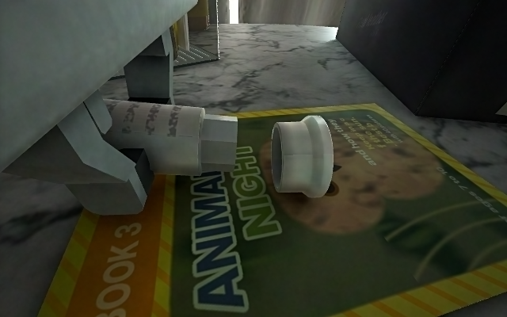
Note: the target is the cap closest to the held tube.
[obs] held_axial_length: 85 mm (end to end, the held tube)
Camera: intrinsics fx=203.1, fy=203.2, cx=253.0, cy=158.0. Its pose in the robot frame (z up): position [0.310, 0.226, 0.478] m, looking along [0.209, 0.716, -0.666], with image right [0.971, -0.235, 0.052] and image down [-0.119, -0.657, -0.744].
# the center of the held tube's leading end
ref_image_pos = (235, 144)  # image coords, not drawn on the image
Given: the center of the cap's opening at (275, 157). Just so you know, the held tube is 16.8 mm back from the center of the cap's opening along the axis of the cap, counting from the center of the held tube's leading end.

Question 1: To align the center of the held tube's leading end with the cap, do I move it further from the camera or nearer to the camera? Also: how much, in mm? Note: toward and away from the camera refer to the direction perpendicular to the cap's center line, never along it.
Can't tell exactly from this view: somewhere between 10.0 mm nearer and 0.0 mm. I'd look again from closer, or from another side.
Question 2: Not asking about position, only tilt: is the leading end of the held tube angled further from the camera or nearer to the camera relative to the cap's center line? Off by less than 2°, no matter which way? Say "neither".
further
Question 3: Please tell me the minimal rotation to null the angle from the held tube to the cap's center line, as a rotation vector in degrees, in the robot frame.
[-1, -7, -1]
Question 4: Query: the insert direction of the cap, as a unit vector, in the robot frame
[0.98, -0.18, 0.03]
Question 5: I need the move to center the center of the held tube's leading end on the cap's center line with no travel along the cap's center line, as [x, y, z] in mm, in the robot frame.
[-1.3, -7.5, -1.4]
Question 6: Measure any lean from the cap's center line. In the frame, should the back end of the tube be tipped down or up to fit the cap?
down
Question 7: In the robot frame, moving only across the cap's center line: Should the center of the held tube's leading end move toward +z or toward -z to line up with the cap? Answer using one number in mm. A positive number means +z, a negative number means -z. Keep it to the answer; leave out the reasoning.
-1.4
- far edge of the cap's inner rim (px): (271, 156)
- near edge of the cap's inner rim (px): (282, 158)
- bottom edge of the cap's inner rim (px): (276, 187)
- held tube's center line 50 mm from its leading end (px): (110, 136)
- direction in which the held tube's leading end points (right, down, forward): [0.99, 0.06, 0.15]
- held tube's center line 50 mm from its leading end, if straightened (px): (116, 146)
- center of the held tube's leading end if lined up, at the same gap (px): (235, 158)
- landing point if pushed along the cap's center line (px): (273, 143)
